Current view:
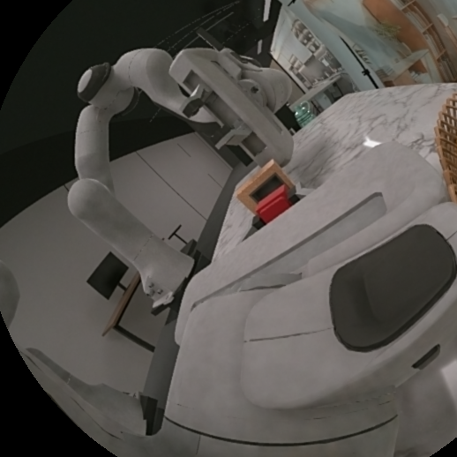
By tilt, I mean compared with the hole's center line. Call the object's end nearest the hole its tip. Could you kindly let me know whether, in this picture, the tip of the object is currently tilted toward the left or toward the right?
The tip is tilted toward the right.

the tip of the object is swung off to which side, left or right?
right

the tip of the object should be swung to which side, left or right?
left

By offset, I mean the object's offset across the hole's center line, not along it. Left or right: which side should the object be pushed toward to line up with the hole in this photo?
left

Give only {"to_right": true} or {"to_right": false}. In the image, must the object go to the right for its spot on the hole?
{"to_right": false}
